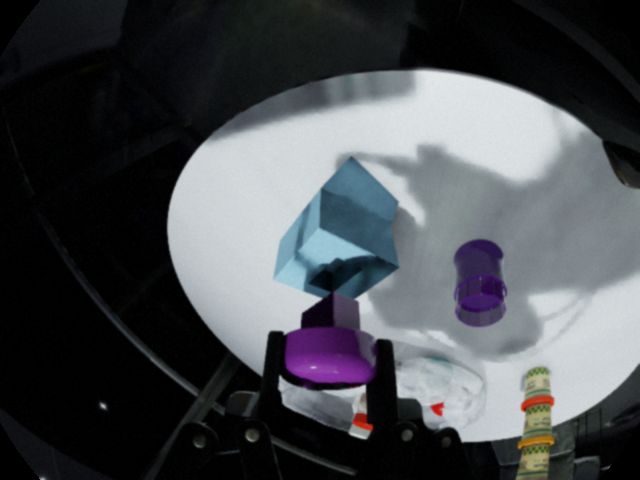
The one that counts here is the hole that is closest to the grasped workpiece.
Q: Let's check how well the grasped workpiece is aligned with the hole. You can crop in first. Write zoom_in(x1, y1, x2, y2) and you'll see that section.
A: zoom_in(230, 180, 460, 410)
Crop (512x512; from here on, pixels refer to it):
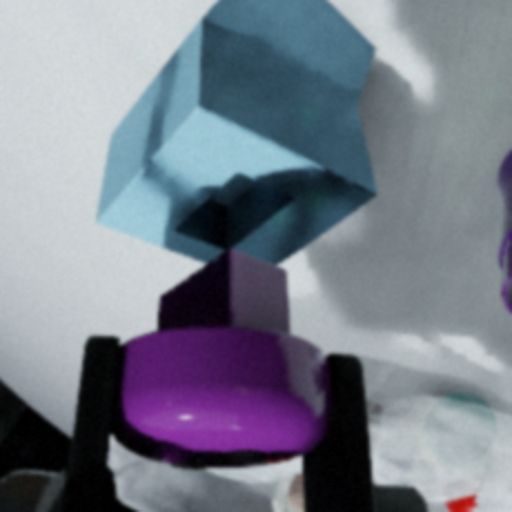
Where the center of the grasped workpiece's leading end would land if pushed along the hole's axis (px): (220, 191)
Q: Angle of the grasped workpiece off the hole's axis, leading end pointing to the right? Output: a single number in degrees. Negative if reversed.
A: 0
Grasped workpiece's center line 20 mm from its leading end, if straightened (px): (219, 366)
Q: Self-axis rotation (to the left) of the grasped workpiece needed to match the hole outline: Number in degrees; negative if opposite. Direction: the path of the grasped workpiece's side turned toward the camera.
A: 2
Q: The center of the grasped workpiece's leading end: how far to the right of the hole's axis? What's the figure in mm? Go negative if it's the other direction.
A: -3.0
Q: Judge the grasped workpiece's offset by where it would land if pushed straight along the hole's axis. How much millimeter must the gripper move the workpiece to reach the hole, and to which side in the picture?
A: 3.0 mm to the right
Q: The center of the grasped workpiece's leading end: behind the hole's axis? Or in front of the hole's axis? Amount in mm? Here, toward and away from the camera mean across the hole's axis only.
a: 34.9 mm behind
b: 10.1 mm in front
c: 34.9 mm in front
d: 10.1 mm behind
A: b
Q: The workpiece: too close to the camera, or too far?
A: Too close
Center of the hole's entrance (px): (232, 215)
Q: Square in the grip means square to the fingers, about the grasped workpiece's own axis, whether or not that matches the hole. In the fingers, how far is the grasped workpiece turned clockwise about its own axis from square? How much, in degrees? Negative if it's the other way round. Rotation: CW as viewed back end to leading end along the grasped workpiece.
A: 24
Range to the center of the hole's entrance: 15.1 cm
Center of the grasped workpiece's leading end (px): (220, 283)
